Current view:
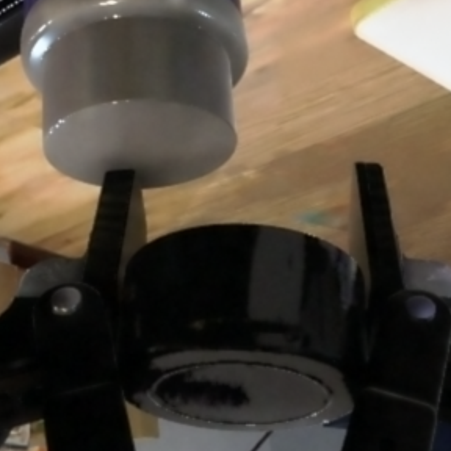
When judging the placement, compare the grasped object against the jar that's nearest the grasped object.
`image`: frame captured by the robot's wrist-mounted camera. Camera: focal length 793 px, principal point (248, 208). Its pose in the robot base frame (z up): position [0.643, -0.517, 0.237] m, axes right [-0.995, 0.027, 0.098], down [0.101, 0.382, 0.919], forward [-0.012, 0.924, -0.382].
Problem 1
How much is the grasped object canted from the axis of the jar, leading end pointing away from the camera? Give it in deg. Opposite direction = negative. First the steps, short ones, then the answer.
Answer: If it were straight, the grasped object would be seen about 73° from end-on
It's seen about 63° from end-on
Its rear end leans 73 - 63 = 10° nearer to the camera, so its leading end points further from the camera
=> 10

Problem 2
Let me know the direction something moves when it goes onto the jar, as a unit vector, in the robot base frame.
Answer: [0.00, 0.00, -1.00]

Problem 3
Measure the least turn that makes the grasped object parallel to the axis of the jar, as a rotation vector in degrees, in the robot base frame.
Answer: [-10, -7, 0]

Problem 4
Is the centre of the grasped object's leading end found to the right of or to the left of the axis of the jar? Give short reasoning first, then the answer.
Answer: Leading end at (244, 284), jar at (142, 150)
Gap along the axis ≈ 29.8 mm
Pushed straight on, it lands at (230, 143)
Its miss has a component of 88.6 px to the right
Scale that way ≈ 4.97 px/mm
Offset = 88.6 / 4.97 = 17.8 mm
=> right

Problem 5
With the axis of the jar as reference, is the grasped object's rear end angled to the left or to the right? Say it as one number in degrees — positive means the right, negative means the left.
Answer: -8

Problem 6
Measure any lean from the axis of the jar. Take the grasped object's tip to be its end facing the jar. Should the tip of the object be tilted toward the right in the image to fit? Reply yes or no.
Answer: no

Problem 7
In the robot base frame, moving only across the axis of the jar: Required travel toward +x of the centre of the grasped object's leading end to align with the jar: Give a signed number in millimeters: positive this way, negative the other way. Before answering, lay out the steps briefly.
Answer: Move to the right ≈ -17.8 mm, along [-1.00, 0.07, 0.00]
Move further from the camera ≈ 0.1 mm, along [0.07, 1.00, 0.00]
x: -17.8 × -1.0 + 0.1 × 0.07 = 17.8 mm
=> 17.8
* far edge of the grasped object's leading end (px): (240, 332)
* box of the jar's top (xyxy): [41, 100, 237, 189]
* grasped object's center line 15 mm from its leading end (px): (241, 359)
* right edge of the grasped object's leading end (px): (363, 289)
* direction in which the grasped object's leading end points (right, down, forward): [0.03, -0.84, 0.54]
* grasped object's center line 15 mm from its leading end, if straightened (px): (252, 363)
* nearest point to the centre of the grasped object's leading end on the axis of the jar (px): (149, 292)
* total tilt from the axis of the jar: 13°
